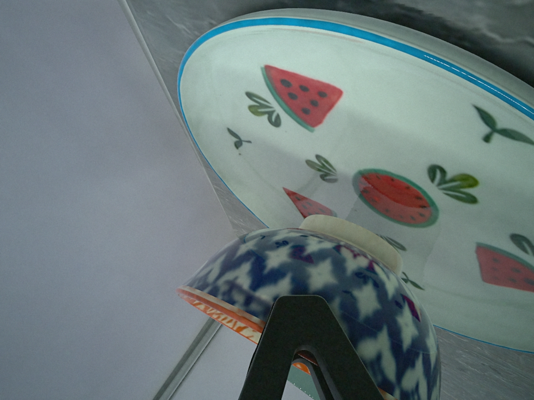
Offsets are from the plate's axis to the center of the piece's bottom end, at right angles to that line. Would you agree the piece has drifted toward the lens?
No
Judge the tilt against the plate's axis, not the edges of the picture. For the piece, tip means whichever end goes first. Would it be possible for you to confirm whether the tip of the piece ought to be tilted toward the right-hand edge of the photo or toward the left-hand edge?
It ought to be tilted toward the right-hand edge.
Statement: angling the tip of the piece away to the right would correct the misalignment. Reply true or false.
true
